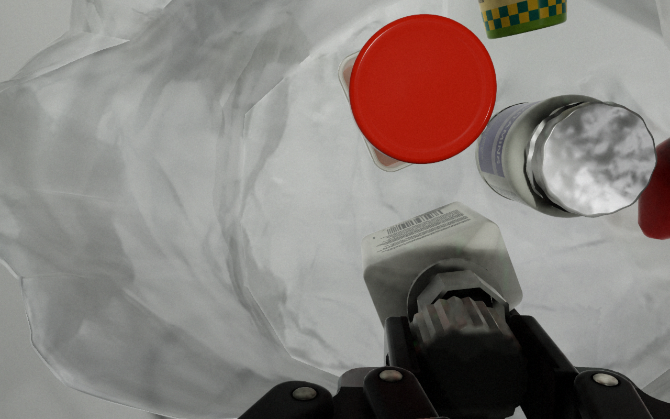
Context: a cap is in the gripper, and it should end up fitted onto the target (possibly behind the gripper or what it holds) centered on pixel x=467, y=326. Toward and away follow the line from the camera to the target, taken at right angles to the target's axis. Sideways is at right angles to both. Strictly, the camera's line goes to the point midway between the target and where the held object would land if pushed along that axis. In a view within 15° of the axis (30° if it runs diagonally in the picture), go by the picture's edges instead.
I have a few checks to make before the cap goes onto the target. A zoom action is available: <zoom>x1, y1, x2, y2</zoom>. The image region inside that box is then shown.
<zoom>340, 219, 540, 419</zoom>
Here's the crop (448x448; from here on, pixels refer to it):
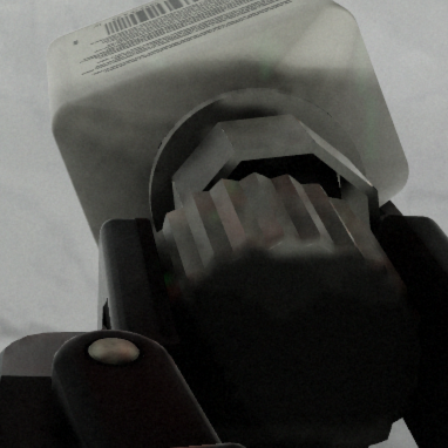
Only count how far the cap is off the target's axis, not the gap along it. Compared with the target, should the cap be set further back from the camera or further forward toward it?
Further forward
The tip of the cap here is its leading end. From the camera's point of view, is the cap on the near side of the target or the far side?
The far side.
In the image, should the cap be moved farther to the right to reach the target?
Yes
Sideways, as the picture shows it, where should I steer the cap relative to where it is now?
Further right
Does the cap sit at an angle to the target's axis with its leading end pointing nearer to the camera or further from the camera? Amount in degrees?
nearer, 4°
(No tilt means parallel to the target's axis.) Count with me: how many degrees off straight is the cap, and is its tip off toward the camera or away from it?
4 degrees, toward the camera.
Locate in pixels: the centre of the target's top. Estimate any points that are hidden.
(284, 240)
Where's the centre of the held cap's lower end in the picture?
(259, 289)
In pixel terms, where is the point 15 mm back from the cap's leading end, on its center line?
(282, 345)
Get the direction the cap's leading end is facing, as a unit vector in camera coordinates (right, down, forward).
[0.02, -0.21, 0.98]
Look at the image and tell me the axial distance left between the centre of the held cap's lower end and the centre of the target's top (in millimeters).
2.0 mm
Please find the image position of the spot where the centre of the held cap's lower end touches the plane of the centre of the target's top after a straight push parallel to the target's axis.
(256, 283)
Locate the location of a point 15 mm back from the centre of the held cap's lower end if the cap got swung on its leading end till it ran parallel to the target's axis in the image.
(282, 336)
